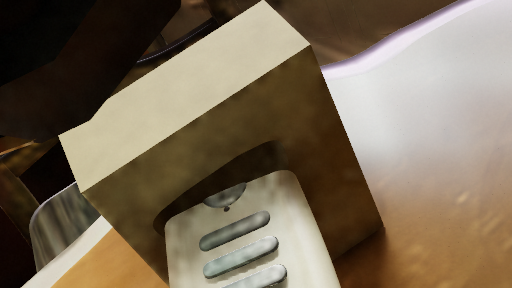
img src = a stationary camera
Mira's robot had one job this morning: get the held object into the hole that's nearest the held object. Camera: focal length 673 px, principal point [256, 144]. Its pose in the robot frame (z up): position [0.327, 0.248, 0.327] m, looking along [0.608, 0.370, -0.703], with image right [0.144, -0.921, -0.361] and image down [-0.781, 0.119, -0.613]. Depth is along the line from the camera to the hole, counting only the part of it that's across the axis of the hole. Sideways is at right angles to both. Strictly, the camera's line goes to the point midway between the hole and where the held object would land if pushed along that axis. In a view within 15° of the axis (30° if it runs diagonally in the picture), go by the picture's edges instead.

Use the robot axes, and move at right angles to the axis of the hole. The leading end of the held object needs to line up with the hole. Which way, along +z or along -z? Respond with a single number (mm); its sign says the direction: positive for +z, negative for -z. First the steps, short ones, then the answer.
Move right ≈ -0.3 mm, along [0.59, -0.81, -0.03]
Move to the far side ≈ -0.3 mm, along [-0.02, 0.02, -1.00]
z: -0.3 × -0.03 + -0.3 × -1.0 = 0.3 mm
So: 0.3
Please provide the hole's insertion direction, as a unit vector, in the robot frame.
[0.81, 0.59, 0.00]
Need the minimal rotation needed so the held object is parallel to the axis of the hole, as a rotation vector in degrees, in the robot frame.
[0, -1, 13]
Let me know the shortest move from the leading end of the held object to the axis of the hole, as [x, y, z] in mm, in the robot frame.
[-0.2, 0.2, 0.3]
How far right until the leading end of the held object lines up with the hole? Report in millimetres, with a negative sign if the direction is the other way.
-0.3
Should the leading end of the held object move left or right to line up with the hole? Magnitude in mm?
left, 0.3 mm
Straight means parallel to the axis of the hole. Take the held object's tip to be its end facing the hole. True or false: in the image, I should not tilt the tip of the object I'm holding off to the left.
False
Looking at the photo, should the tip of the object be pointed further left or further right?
It should be pointed further left.
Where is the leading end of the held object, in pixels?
[233, 207]
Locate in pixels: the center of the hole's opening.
[225, 195]
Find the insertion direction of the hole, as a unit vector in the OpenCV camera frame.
[-0.43, -0.56, 0.71]
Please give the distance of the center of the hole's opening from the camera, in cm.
23.7 cm
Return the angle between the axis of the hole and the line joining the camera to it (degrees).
47°
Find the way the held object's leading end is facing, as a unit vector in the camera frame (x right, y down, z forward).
[-0.22, -0.67, 0.71]
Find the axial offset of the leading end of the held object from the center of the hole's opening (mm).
6.5 mm
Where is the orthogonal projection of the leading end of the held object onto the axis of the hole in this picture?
[232, 207]
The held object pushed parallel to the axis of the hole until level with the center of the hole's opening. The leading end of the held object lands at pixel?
[226, 195]
